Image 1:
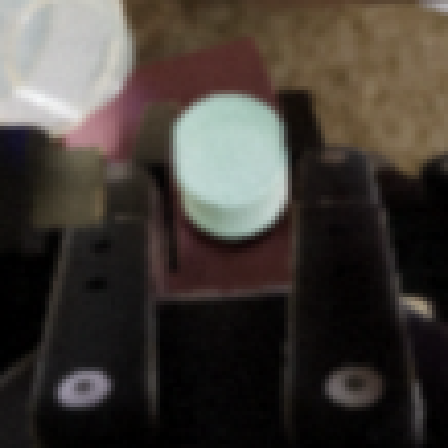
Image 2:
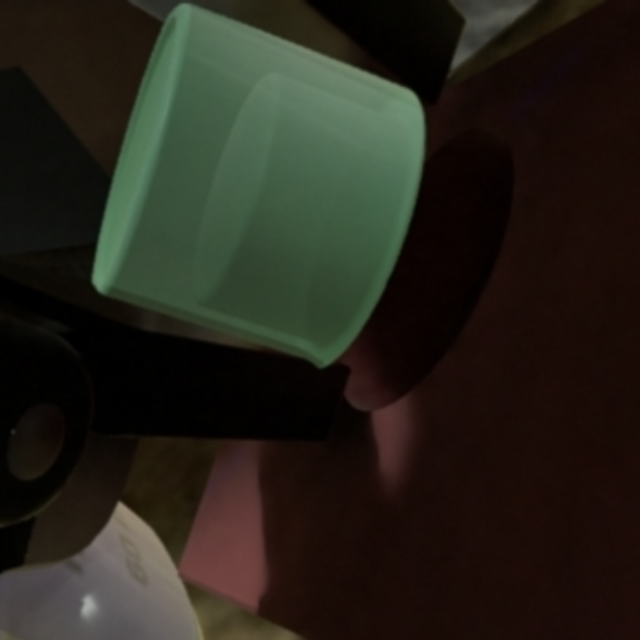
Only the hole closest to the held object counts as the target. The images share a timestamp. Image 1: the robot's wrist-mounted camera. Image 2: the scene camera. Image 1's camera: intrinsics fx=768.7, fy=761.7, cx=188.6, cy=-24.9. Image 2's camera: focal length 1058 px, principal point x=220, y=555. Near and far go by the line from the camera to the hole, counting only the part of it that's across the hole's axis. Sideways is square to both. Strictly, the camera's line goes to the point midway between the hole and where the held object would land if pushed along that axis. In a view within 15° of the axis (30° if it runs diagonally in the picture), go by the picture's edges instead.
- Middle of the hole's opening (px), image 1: x=229, y=192
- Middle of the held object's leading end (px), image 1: x=233, y=184
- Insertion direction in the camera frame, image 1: [0.01, 0.56, 0.83]
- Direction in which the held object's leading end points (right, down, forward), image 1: [0.10, 0.60, 0.79]
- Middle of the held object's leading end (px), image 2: x=357, y=235
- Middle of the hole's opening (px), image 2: x=416, y=271
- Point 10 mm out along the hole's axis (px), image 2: x=320, y=226
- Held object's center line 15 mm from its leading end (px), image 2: x=195, y=178
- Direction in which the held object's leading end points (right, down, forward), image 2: [0.93, 0.24, 0.27]
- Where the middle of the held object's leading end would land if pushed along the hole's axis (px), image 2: x=420, y=265
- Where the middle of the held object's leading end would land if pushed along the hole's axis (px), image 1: x=232, y=193
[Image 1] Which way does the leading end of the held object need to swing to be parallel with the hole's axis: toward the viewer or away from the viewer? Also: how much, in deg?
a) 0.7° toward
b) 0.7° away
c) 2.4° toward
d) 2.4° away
d
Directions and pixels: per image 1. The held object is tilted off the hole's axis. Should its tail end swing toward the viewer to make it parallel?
Yes
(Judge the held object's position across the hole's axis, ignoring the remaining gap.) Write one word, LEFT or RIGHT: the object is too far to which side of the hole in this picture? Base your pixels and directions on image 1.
RIGHT
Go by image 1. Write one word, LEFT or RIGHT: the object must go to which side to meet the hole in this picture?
LEFT
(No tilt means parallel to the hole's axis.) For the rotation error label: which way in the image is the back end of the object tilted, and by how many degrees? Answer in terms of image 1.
Left, 5.5°
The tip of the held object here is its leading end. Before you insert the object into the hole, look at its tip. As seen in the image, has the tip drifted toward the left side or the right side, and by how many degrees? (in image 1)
The right side, 5.5 degrees
